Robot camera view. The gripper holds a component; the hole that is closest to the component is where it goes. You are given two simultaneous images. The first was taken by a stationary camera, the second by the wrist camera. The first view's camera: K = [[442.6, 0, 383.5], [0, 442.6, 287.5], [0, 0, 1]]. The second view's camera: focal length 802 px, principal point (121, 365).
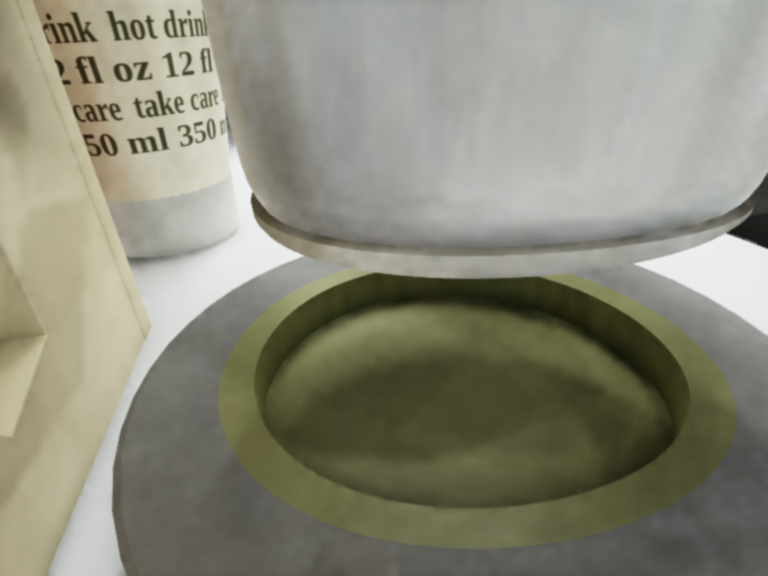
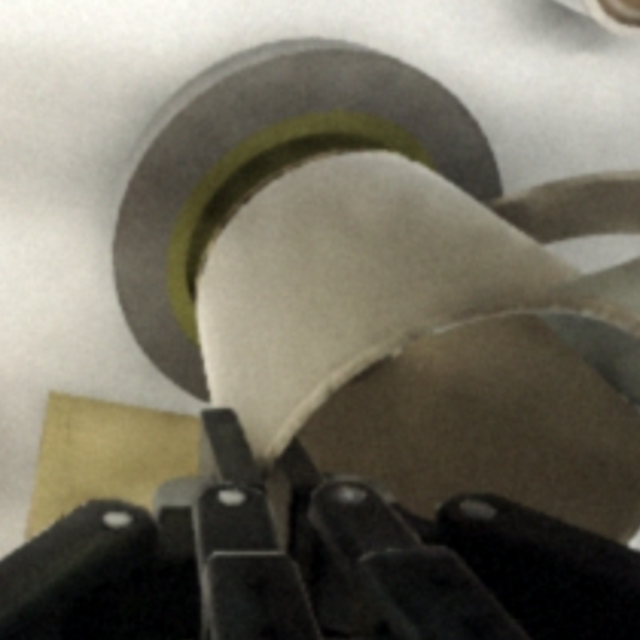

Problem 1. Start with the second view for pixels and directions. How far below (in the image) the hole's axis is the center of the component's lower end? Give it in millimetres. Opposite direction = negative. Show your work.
Leading end at (327, 281), hole at (307, 256)
Gap along the axis ≈ 34.8 mm
Pushed straight in, it lands at (300, 241)
Its miss has a component of 15.4 px up in the image
Scale that way ≈ 2.78 px/mm
Offset = 15.4 / 2.78 = 5.5 mm
=> -5.5

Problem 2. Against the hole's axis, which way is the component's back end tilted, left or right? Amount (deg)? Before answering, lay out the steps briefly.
Leading end at (327, 281)
50 mm back along its center line: (379, 365)
If it were straight, that would be at (378, 361)
The difference has a component of 1.9 px right
At about 3.98 px/mm, that's 1.9 / 3.98 = 0.5 mm
Its back end leans asin(0.5 / 50) = 1° that way, so its leading end points left
=> Right, 1°

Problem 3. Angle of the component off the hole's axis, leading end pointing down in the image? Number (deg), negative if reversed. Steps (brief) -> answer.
Leading end at (327, 281)
50 mm back along its center line: (379, 365)
If it were straight, that would be at (378, 361)
The difference has a component of 4.4 px down in the image
At about 3.57 px/mm, that's 4.4 / 3.57 = 1.2 mm
Its back end leans asin(1.2 / 50) = 1° that way, so its leading end points up in the image
=> -1
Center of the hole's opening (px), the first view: (458, 350)
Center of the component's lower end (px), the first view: (481, 183)
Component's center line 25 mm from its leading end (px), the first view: (488, 28)
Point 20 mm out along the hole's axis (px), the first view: (462, 267)
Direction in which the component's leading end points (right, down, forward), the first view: [0.07, 0.86, 0.51]
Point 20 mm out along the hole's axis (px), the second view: (322, 279)
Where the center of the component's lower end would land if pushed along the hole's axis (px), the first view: (471, 335)

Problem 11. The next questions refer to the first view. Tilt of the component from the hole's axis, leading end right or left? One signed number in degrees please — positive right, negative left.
+1
